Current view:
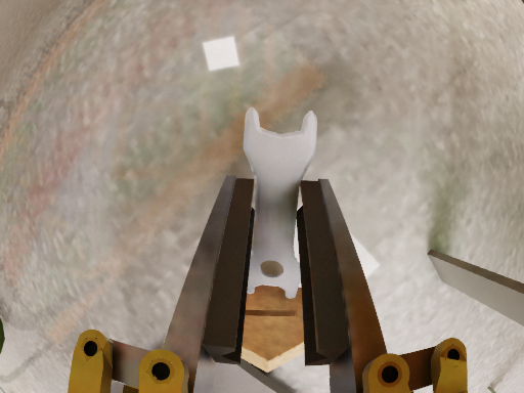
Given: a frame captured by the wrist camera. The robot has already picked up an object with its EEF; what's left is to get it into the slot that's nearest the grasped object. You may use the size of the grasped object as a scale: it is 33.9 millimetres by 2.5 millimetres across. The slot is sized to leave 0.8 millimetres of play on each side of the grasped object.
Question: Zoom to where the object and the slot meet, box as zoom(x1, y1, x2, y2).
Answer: zoom(160, 30, 470, 340)
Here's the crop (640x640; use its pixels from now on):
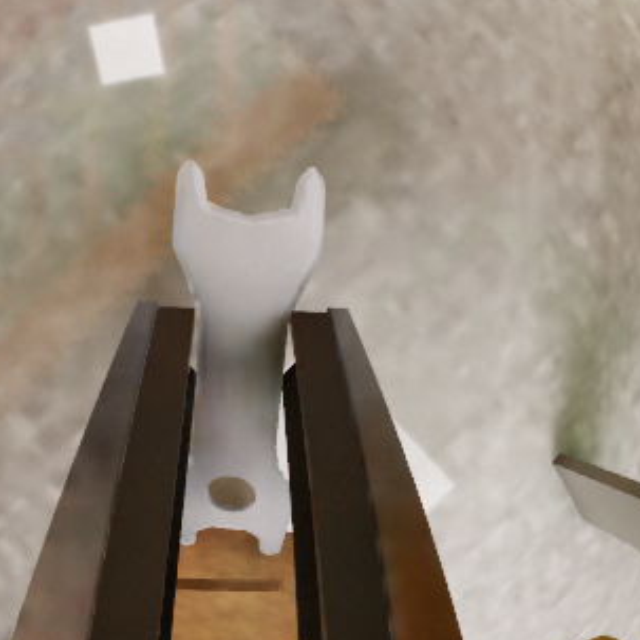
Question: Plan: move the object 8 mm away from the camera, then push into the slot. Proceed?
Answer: Not yet. That move goes the wrong way. Swing the object's back end 8° towards the camera, pivoting on its leading end. Roll it 7° counterclockwise, as seen from its back end. Shift the object 8 mm towards the camera. Then push it straight in.
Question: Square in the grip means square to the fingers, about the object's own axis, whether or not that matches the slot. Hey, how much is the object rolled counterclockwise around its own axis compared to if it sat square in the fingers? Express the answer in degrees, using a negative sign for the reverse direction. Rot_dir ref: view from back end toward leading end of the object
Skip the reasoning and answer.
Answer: -6
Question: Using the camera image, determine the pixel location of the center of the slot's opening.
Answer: [225, 585]
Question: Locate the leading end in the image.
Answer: [227, 549]
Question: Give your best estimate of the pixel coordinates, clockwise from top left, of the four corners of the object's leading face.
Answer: [181, 539], [275, 551], [275, 557], [179, 545]
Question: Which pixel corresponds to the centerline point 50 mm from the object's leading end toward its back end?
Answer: [236, 413]
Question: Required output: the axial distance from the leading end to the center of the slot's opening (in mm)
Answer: 8 mm
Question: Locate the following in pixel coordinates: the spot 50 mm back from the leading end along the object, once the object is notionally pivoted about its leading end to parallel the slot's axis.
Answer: [233, 434]
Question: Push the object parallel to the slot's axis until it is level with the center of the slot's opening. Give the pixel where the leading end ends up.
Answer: [226, 561]
